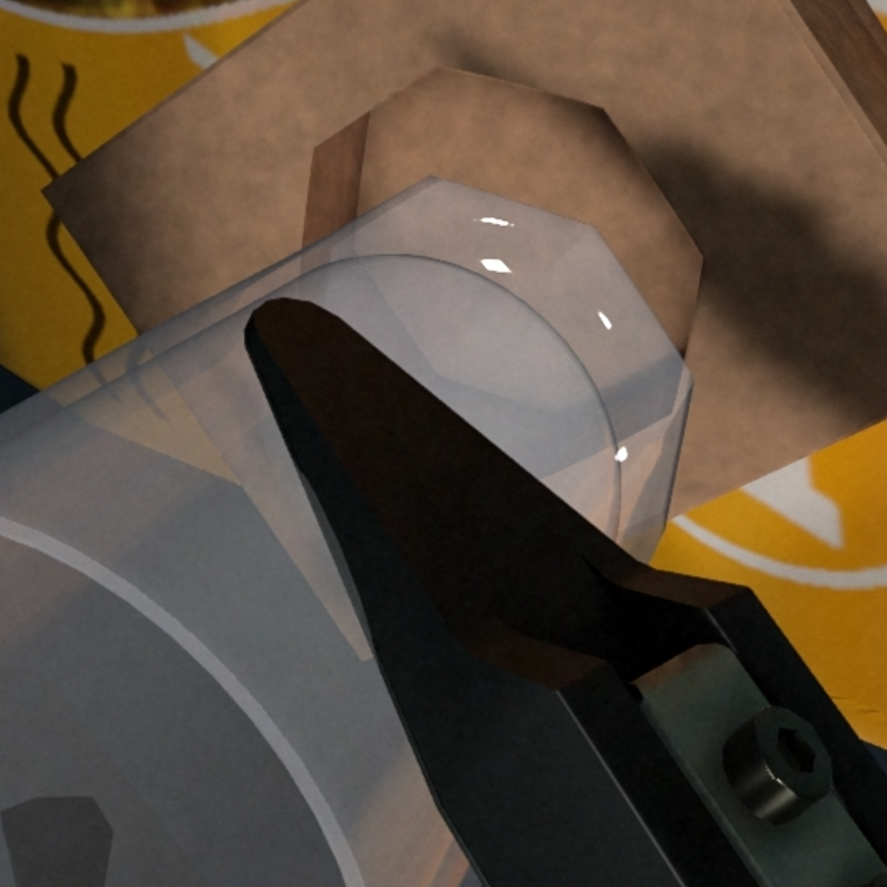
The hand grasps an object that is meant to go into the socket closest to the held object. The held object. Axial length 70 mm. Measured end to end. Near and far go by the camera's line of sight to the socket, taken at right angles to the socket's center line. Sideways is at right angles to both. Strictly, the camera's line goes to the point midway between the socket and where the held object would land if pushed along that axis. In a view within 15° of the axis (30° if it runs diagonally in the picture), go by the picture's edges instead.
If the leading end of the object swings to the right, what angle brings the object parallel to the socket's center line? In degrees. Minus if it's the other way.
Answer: -2
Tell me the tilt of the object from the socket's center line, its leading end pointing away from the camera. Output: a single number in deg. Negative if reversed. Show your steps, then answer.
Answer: If it were straight, the object would be seen about 33° from end-on
It's seen about 37° from end-on
Its tail end leans 37 - 33 = 4° further from the camera, so its leading end points nearer to the camera
Answer: -4
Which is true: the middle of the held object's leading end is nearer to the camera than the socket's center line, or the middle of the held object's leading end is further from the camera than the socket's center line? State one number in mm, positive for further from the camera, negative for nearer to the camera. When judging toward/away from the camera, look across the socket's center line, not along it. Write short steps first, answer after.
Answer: Leading end at (497, 372), socket at (489, 278)
Gap along the axis ≈ 11.6 mm
Pushed straight in, it lands at (536, 326)
Its miss has a component of 3.8 px further from the camera
Scale that way ≈ 8.19 px/mm
Offset = 3.8 / 8.19 = 0.5 mm
Answer: 0.5
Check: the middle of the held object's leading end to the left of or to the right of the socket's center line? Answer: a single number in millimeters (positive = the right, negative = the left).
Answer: 7.0
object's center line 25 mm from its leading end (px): (374, 501)
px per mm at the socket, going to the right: 9.5
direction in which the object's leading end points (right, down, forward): [0.42, -0.30, 0.85]
